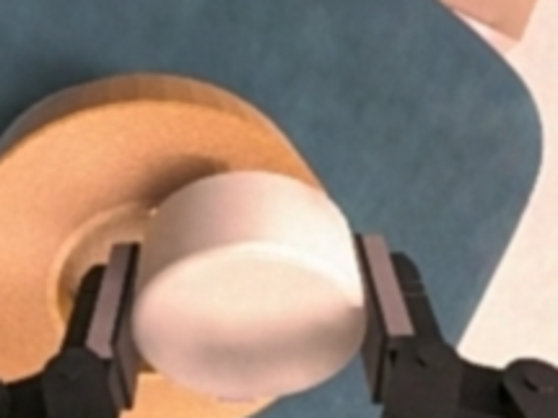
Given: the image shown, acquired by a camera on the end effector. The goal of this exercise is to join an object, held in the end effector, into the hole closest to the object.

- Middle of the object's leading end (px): (246, 254)
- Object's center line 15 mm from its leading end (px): (247, 297)
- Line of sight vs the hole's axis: 32°
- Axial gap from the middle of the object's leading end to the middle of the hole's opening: 14.6 mm
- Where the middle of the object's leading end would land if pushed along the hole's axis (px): (237, 230)
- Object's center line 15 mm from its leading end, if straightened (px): (256, 283)
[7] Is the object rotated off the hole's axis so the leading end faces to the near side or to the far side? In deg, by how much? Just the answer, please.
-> 15° to the near side
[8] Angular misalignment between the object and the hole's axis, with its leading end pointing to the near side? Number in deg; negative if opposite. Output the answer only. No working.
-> 15
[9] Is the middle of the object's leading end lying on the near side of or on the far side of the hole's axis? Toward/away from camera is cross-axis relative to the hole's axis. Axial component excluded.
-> Near side
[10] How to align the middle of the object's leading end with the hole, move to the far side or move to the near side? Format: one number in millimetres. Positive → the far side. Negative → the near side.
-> 15.9
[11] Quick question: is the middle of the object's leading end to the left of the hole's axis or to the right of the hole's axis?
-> Right
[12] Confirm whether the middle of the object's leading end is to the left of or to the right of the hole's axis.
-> Right
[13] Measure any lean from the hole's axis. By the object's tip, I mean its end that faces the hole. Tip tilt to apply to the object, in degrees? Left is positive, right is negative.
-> +10°
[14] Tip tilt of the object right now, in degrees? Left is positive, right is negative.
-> -10°
